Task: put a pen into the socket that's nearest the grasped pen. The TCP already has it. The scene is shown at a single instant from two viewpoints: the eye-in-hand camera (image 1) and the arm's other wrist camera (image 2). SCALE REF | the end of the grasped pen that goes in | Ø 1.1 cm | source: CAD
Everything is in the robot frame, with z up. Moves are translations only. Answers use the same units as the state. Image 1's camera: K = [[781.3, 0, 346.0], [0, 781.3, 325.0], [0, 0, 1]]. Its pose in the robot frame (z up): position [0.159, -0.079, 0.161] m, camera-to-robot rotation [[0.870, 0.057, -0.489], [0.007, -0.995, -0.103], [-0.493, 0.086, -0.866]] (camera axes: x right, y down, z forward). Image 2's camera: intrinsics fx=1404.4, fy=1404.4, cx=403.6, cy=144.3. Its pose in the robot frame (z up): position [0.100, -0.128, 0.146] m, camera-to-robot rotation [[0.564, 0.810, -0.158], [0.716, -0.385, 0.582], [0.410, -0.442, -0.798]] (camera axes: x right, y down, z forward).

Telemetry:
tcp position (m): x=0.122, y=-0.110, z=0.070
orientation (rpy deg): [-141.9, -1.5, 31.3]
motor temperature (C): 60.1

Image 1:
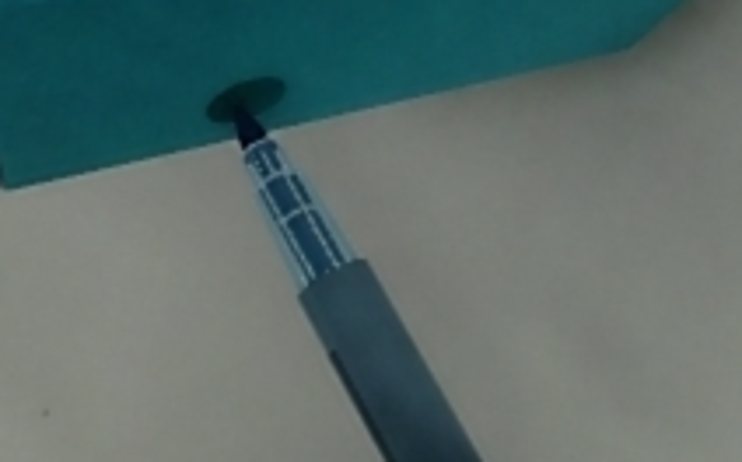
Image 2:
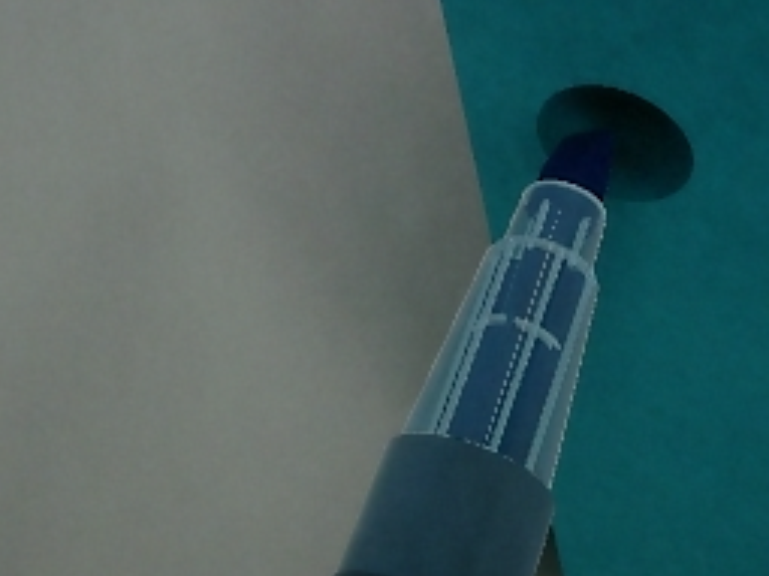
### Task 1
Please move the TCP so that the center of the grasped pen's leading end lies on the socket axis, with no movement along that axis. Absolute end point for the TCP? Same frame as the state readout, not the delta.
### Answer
x=0.124, y=-0.109, z=0.070
